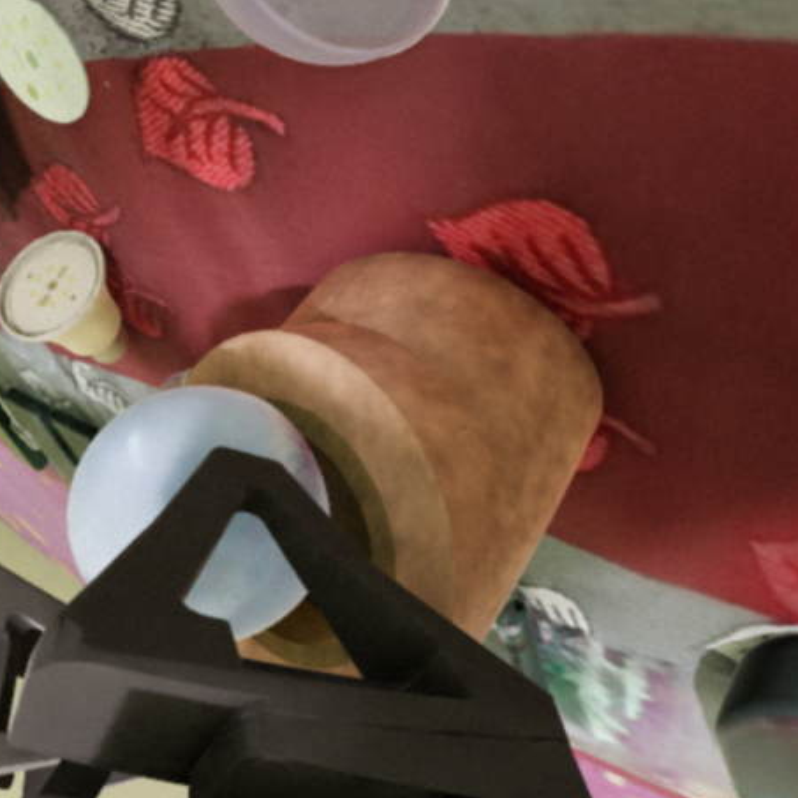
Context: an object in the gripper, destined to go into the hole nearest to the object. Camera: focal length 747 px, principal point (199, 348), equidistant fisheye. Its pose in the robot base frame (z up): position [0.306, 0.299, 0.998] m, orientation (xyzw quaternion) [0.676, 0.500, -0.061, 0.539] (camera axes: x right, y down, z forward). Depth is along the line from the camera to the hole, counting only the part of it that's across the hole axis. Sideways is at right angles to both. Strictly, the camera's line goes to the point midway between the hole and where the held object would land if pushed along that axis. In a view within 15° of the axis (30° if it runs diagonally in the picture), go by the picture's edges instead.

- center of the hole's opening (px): (280, 538)
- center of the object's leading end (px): (237, 504)
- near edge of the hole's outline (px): (362, 511)
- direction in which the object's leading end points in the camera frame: [0.73, -0.08, 0.68]
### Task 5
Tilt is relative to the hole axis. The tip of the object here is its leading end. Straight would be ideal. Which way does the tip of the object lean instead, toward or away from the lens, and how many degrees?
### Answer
Away from the lens, 6°
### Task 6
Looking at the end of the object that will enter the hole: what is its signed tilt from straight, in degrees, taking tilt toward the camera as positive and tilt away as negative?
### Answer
-6°
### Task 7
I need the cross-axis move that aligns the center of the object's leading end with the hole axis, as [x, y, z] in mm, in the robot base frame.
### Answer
[11.9, -2.1, 8.4]
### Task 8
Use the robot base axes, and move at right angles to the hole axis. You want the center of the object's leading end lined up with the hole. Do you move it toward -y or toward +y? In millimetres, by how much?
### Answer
-y, 2.1 mm
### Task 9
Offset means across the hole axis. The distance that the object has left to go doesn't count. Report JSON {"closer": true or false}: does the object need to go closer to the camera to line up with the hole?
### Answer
{"closer": false}
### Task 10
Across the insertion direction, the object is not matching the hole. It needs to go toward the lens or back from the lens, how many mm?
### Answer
Back from the lens, 8.6 mm.
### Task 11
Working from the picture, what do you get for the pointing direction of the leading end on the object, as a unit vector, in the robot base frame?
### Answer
[0.61, -0.09, -0.79]
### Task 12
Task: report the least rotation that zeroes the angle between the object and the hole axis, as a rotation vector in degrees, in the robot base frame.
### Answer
[4, 3, 3]
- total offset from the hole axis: 14.7 mm
